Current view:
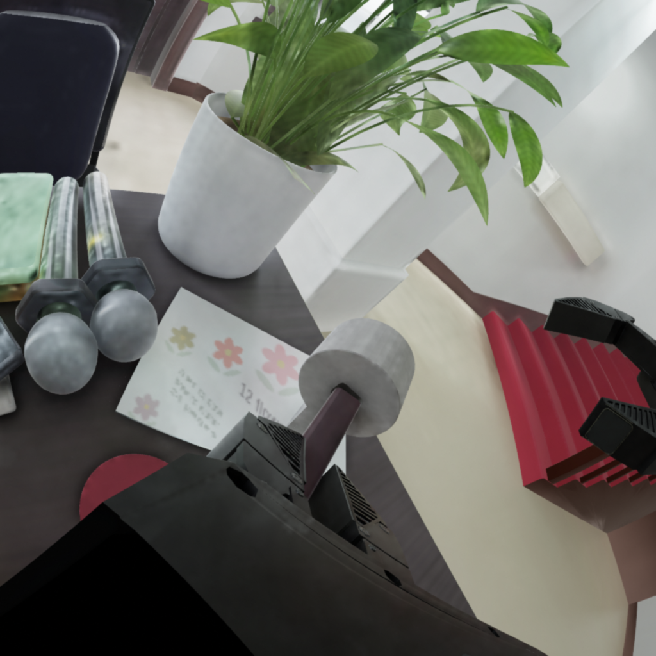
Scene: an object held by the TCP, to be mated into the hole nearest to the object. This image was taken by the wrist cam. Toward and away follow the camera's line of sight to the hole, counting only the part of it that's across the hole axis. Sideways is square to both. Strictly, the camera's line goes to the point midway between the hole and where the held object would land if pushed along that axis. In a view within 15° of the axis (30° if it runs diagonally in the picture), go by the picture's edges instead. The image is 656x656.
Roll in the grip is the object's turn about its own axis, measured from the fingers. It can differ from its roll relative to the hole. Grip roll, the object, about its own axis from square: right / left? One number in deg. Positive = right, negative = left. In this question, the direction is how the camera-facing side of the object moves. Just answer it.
-9.5
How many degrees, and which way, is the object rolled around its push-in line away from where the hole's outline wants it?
11.2° counterclockwise.
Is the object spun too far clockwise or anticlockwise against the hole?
anticlockwise
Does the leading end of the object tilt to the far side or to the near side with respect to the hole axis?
far side
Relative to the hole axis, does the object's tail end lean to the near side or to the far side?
near side
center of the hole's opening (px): (346, 397)
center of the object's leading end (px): (344, 401)
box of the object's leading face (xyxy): [328, 387, 360, 415]
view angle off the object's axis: 38.1 degrees
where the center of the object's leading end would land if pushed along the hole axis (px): (347, 396)
